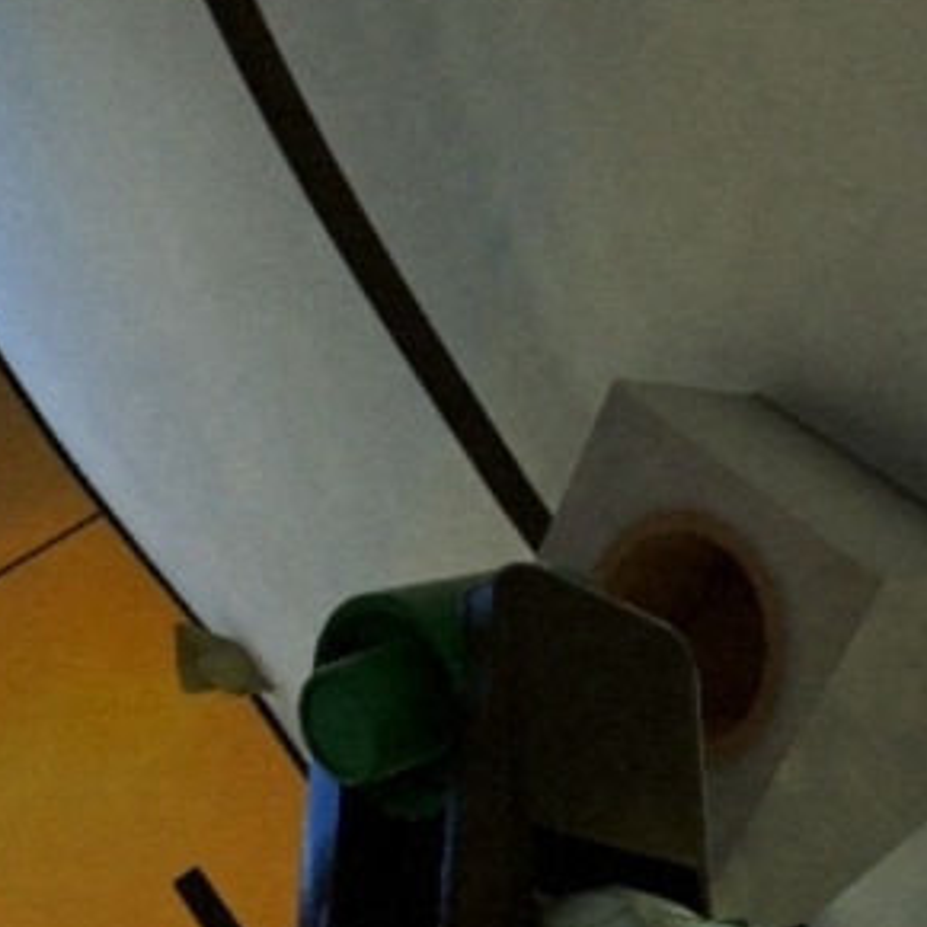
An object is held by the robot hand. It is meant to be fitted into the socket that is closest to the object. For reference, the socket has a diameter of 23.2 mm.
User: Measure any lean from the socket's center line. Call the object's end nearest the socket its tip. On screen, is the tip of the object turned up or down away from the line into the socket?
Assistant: up

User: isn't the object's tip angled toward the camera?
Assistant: no

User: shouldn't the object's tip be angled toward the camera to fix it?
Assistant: yes

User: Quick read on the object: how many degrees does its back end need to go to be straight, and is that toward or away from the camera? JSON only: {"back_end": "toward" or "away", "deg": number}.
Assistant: {"back_end": "away", "deg": 3}

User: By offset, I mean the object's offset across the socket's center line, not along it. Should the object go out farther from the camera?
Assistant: Yes

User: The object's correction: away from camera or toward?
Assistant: Away from the camera.

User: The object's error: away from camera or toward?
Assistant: Toward the camera.
